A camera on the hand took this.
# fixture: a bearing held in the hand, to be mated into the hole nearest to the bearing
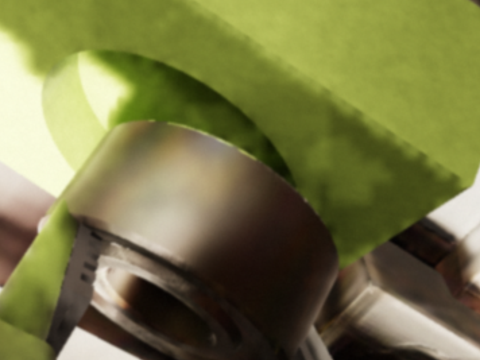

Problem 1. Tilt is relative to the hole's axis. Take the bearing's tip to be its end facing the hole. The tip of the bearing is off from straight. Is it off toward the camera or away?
toward
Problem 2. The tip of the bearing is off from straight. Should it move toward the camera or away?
away
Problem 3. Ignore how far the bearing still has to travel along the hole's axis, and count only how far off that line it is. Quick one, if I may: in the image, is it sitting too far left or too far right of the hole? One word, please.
right
